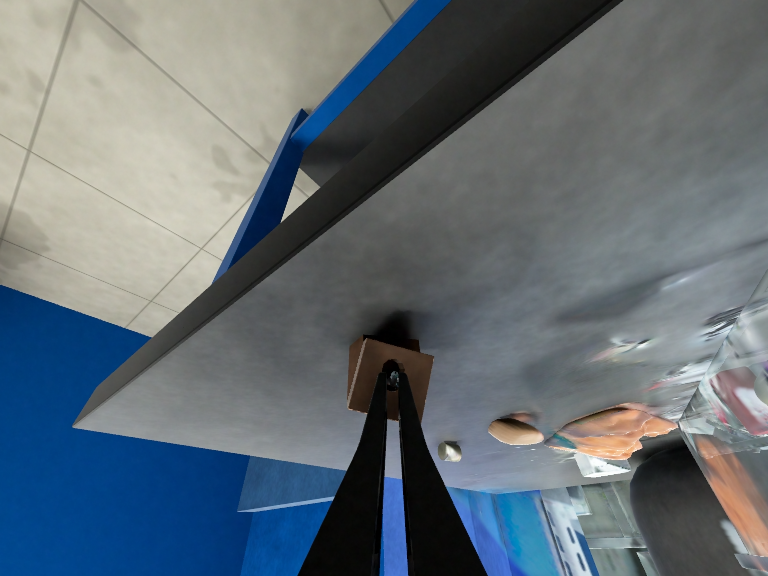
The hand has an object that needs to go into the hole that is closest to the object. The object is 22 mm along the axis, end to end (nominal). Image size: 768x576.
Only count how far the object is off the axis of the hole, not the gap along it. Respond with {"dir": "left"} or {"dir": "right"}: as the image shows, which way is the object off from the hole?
{"dir": "left"}

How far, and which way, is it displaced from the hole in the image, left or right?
2 mm left

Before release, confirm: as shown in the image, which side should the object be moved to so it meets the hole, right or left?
Right

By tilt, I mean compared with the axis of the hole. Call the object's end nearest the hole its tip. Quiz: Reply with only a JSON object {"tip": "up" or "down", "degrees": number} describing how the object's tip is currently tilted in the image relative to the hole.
{"tip": "down", "degrees": 12.6}

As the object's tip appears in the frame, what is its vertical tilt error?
Tip tilted down

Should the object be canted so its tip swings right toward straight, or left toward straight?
Left

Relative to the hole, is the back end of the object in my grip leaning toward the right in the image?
No

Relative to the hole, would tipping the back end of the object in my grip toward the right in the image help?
Yes

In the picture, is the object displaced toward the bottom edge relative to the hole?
Yes

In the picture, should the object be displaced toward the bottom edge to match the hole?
No
